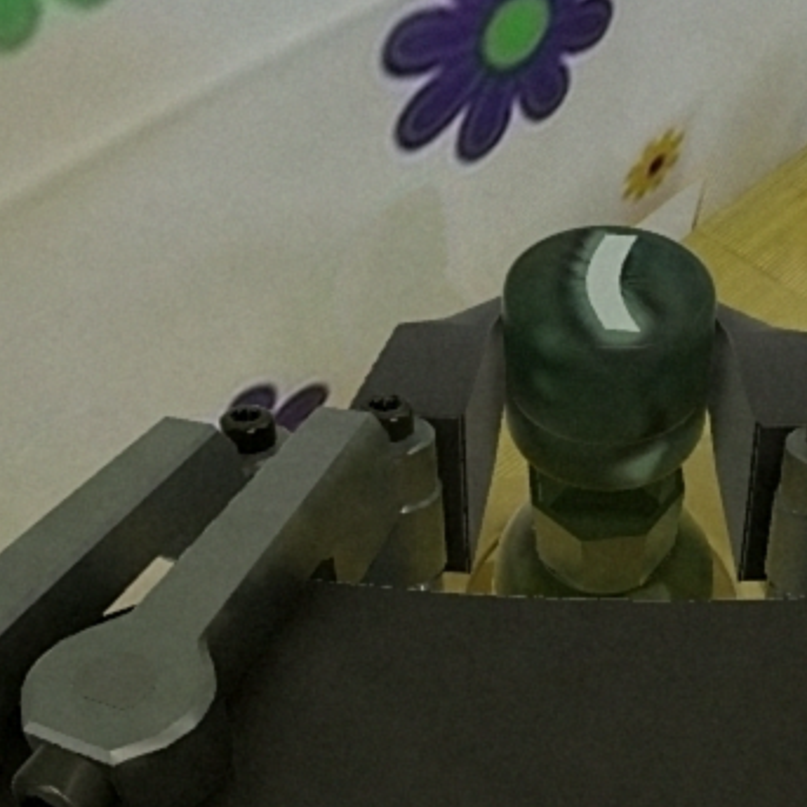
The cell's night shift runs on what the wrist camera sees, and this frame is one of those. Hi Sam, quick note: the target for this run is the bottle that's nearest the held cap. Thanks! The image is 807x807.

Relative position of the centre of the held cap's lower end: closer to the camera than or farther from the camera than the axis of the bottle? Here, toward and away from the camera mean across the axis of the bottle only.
Farther
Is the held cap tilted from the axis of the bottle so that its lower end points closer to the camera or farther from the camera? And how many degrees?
Closer, 14.9°
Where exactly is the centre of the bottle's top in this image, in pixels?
(604, 468)
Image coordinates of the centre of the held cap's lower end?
(605, 421)
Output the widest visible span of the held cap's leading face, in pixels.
194 px
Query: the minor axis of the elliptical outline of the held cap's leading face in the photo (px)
138 px
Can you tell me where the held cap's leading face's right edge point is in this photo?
(701, 422)
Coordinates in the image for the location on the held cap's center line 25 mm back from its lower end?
(609, 299)
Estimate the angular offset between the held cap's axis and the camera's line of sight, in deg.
44.1°
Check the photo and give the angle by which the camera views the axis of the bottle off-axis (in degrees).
26.1°
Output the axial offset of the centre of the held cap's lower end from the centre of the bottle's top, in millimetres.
4 mm
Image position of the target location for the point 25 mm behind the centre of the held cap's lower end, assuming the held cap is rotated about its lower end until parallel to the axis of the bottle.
(606, 333)
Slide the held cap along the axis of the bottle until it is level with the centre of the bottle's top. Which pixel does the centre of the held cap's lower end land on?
(604, 434)
